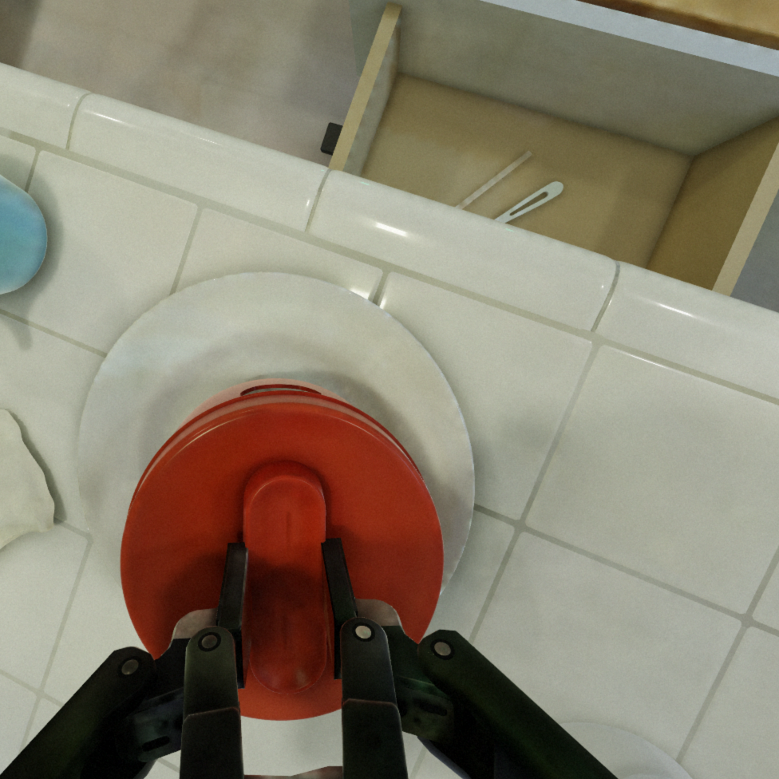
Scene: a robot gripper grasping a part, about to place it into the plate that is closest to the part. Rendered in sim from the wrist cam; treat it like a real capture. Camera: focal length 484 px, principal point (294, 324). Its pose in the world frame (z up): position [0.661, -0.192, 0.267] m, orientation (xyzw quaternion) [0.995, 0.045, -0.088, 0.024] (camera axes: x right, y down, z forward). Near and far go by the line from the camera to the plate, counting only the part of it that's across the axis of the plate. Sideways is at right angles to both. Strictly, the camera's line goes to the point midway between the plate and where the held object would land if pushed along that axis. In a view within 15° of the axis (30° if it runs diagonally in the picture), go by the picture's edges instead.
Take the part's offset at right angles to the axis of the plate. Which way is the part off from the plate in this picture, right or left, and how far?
Right, 11.9 mm
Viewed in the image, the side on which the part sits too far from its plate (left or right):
Right
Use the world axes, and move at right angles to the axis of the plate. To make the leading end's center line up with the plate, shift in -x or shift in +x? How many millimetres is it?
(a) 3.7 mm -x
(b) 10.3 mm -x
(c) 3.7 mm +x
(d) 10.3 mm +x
b
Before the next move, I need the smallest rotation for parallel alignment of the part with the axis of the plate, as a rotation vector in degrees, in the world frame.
[1, -14, 0]
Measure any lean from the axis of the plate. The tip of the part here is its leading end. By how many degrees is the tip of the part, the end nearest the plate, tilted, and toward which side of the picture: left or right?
12.3° to the left
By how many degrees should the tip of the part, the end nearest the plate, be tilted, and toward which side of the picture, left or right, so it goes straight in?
12.3° to the right
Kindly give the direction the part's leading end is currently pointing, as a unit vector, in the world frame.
[-0.25, -0.02, -0.97]
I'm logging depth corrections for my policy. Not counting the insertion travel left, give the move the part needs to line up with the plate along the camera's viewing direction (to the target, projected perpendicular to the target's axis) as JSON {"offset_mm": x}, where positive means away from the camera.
{"offset_mm": -0.9}
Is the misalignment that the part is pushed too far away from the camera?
Yes
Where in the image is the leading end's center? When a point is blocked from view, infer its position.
(277, 499)
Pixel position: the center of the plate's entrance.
(265, 474)
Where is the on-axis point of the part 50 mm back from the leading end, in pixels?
(282, 551)
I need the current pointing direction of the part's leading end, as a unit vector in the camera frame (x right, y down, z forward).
[-0.07, -0.04, 1.00]
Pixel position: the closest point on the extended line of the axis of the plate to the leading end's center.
(258, 484)
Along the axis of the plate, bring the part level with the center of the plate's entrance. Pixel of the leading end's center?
(283, 488)
